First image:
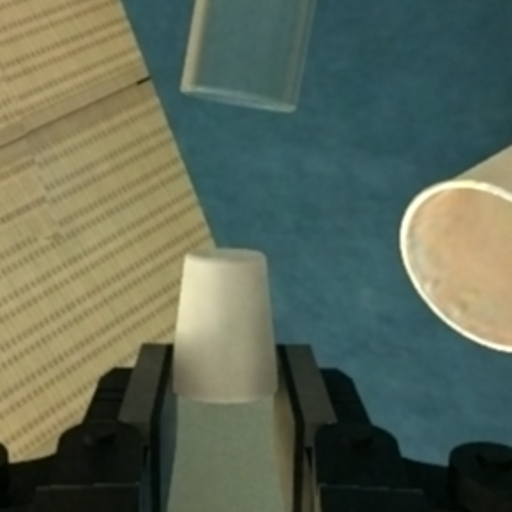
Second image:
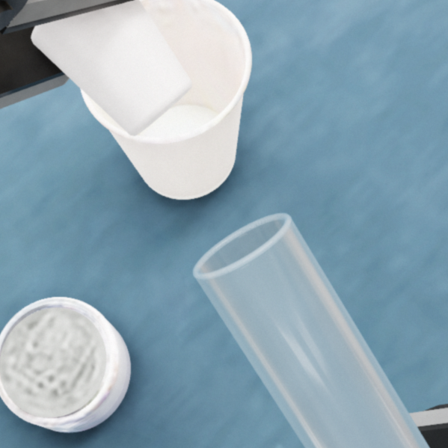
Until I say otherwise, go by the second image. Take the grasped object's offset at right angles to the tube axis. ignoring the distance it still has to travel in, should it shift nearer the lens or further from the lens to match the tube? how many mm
nearer the lens, 6 mm
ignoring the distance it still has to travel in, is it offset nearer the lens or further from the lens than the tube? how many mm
further from the lens, 6 mm
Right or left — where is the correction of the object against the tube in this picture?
Left
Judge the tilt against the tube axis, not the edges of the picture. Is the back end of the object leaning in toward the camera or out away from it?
away
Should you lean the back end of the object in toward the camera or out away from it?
toward
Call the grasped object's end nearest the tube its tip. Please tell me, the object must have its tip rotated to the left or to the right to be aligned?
To the left.
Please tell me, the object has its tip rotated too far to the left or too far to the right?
Too far to the right.
